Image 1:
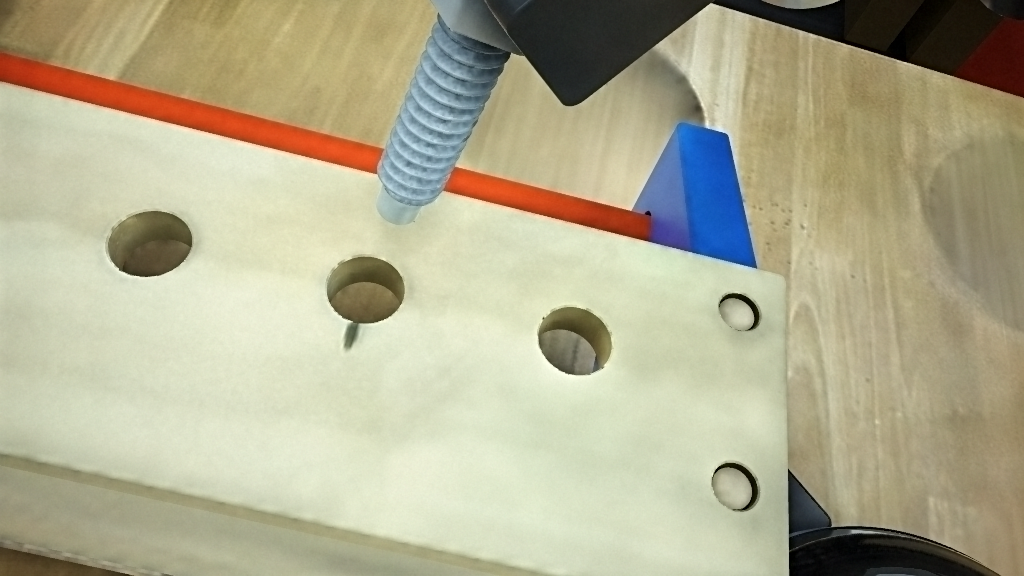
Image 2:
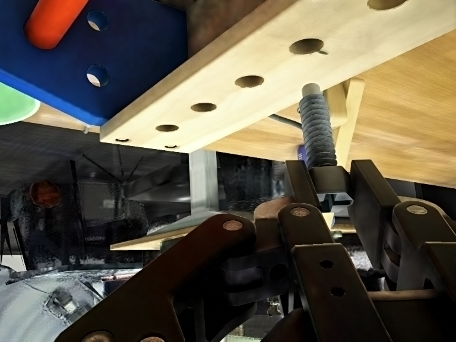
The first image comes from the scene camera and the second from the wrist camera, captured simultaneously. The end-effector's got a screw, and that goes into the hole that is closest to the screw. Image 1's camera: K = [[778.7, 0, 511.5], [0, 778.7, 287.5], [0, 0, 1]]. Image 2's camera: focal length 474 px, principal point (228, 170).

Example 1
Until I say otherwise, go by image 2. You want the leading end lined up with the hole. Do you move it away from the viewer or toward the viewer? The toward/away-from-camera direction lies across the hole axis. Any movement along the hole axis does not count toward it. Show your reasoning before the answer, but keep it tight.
Image 2: leading end at (310, 88), hole at (306, 47)
Image 1: leading end at (396, 210), hole at (366, 288)
Let g be the gap along the axis, d the offset away from image 2's camera, and s the offset to the right in image 2
s ≈ -0.2 mm
In image 2 it looks 16.2 mm out along the axis: 0.89 g + 0.45 d = 16.2
In image 1 it looks 4.6 mm across the axis (right is positive): -0.83 d + 0.56 s = 4.6
Solving: g = 21.1 mm, d = -5.7 mm
Answer: away
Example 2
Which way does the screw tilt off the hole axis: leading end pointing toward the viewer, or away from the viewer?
away
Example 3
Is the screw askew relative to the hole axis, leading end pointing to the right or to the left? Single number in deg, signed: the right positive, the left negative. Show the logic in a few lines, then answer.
Leading end at (310, 88)
50 mm back along its center line: (327, 200)
If it were straight, that would be at (323, 211)
The difference has a component of 4.8 px to the right
At about 2.79 px/mm, that's 4.8 / 2.79 = 1.7 mm
Its rear end leans asin(1.7 / 50) = 2° that way, so its leading end points to the left
Answer: -2
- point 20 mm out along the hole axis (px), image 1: (367, 229)
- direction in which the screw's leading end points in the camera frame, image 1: [-0.40, 0.57, 0.72]
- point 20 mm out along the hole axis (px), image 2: (311, 91)
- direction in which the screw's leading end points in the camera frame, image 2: [-0.03, -0.87, 0.49]
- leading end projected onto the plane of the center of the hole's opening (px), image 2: (305, 40)
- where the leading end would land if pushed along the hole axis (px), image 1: (391, 273)
